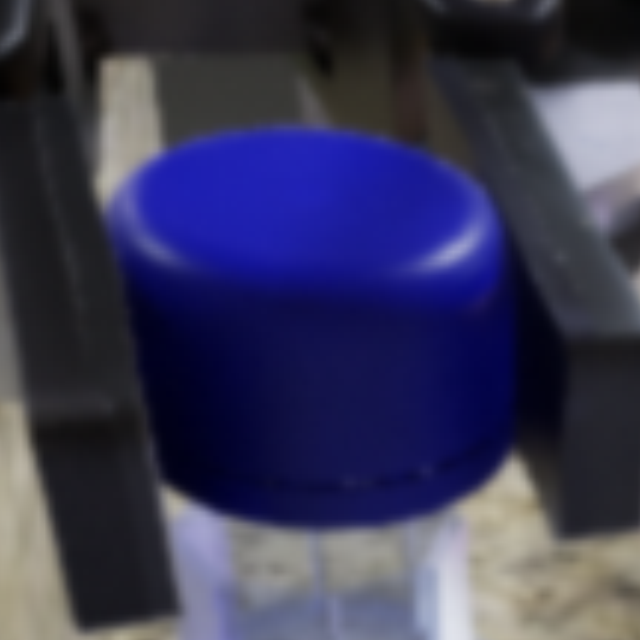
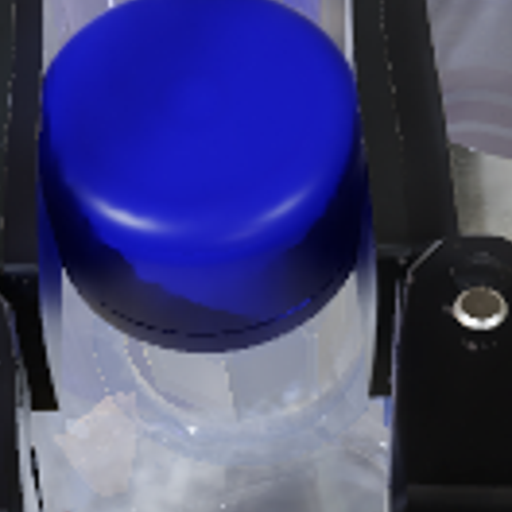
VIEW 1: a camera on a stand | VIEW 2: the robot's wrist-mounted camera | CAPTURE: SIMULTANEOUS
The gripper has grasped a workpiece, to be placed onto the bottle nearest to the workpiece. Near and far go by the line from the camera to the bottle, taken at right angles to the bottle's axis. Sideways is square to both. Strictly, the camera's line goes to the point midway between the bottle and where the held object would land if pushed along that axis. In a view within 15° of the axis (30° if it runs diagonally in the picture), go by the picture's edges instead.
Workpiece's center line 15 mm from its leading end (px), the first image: (316, 262)
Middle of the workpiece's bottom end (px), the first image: (329, 429)
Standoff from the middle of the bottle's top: 8.9 mm
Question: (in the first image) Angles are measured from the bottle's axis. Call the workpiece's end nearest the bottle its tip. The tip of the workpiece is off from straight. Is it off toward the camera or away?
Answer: away
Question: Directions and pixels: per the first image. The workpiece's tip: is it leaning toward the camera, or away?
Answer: away
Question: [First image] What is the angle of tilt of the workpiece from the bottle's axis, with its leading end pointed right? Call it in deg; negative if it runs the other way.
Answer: -1
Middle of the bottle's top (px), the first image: (317, 525)
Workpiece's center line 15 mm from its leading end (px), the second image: (197, 133)
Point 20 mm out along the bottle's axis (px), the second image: (221, 166)
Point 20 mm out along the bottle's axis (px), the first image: (294, 304)
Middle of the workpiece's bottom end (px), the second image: (210, 219)
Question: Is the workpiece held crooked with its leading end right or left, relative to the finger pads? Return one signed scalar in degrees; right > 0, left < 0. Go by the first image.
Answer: -3
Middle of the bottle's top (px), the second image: (234, 256)
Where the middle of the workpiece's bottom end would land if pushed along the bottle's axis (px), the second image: (216, 256)
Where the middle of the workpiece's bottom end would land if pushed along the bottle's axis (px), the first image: (339, 523)
